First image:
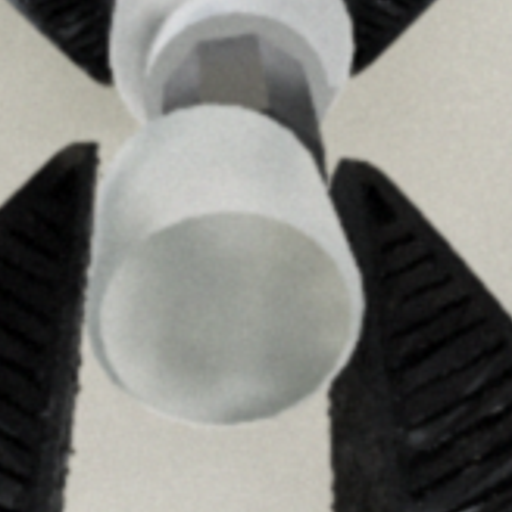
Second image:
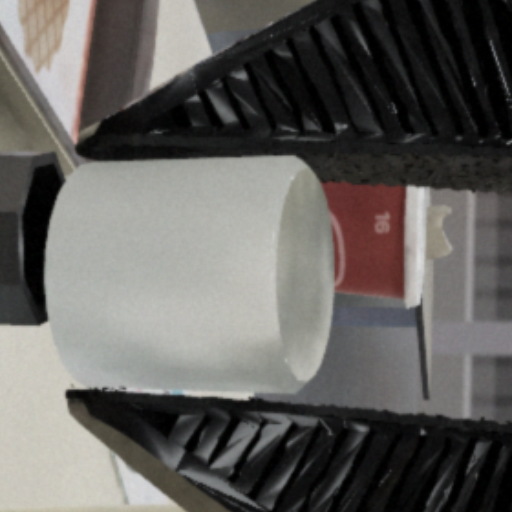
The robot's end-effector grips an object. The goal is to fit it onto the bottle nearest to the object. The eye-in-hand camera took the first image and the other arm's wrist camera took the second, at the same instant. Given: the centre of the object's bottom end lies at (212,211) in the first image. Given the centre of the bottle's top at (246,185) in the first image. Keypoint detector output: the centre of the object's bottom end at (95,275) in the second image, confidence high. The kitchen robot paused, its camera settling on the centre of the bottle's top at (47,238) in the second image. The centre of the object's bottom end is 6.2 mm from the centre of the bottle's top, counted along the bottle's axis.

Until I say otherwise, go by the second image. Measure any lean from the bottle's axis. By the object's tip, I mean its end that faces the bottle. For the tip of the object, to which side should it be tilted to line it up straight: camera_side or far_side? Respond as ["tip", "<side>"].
["tip", "camera_side"]

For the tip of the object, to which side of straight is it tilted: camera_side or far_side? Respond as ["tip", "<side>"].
["tip", "far_side"]

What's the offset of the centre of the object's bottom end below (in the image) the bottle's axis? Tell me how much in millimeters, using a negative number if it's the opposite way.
4.4

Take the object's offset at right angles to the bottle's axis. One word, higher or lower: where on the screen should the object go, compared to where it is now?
higher
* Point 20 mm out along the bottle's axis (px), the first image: (256,280)
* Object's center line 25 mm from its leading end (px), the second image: (295,275)
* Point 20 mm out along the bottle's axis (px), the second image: (208,241)
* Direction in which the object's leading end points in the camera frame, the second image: [-0.93, -0.03, 0.37]
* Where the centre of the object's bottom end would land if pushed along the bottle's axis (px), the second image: (46,274)
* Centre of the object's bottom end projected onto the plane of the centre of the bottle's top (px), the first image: (210,184)

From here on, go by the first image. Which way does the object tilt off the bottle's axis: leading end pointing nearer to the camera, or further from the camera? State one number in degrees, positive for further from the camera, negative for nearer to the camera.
8.2

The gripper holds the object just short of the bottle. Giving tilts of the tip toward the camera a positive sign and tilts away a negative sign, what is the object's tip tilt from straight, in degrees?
-8.2°
